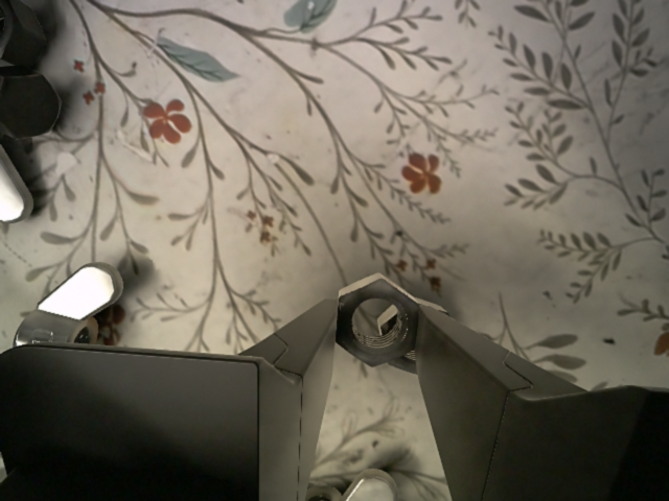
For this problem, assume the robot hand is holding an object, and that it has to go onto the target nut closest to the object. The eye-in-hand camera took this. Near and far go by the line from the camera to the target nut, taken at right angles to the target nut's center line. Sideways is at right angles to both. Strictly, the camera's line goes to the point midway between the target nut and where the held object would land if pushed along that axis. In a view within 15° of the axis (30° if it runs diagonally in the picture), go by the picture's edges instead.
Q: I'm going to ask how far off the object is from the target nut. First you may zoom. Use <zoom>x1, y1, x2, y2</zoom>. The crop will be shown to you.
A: <zoom>230, 180, 490, 440</zoom>
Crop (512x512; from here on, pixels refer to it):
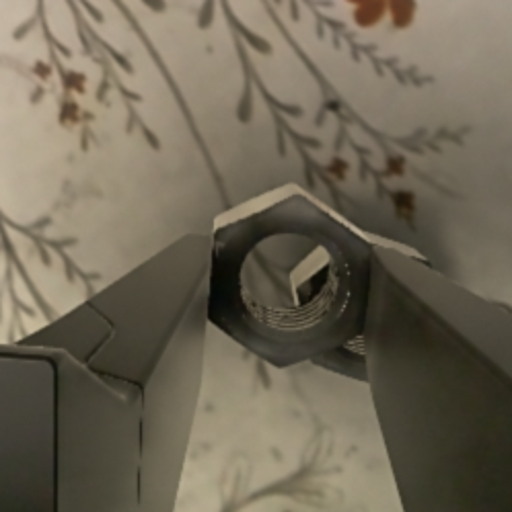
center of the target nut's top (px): (371, 315)
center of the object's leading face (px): (282, 262)
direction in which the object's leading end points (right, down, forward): [0.02, -0.10, 0.99]
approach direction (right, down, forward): [0.00, -0.09, 1.00]
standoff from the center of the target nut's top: 4.4 mm
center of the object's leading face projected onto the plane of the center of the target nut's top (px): (280, 255)
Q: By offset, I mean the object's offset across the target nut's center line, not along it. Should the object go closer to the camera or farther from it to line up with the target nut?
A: Farther
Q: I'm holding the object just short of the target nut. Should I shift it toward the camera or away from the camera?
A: I should shift it away from the camera.
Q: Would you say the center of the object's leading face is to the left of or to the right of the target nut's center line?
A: left
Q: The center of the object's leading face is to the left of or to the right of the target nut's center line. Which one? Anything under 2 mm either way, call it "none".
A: left
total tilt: 1°
